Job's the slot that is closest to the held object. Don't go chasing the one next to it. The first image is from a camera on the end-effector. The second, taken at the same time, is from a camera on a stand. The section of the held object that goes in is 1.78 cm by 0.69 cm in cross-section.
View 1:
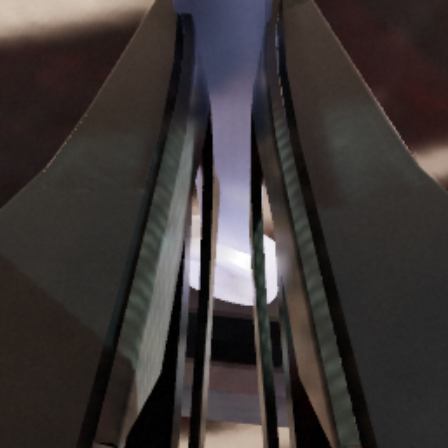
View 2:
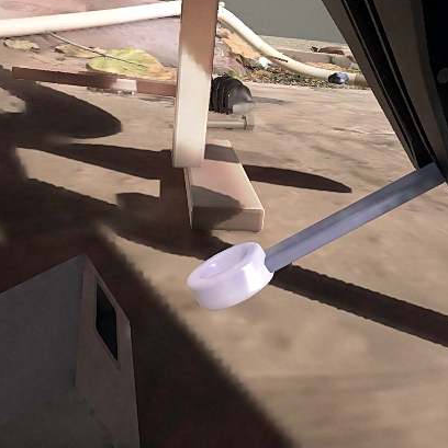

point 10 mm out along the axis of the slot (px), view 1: (228, 322)
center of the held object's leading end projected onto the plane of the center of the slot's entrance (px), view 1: (229, 315)
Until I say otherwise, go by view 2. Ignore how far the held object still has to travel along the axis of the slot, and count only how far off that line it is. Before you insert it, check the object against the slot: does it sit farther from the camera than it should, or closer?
Farther
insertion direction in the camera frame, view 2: [-0.89, 0.45, -0.07]
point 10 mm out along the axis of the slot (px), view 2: (151, 297)
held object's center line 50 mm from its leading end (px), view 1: (218, 136)
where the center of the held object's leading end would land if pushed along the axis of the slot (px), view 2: (117, 333)
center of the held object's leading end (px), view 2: (192, 295)
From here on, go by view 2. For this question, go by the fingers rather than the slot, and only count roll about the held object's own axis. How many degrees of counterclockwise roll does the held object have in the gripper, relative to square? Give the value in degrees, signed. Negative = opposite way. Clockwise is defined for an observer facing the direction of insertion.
-21.3
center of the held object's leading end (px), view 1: (227, 281)
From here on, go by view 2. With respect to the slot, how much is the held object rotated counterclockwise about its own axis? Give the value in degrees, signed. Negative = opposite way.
-13.1
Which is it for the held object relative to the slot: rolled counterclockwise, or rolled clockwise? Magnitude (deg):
clockwise, 13.1°
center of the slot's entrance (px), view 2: (106, 319)
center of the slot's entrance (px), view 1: (228, 339)
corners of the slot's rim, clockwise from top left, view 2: (97, 281), (115, 310), (118, 362), (95, 330)
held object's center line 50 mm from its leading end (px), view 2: (397, 187)
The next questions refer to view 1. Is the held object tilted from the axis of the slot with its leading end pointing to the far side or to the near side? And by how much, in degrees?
far side, 0.7°
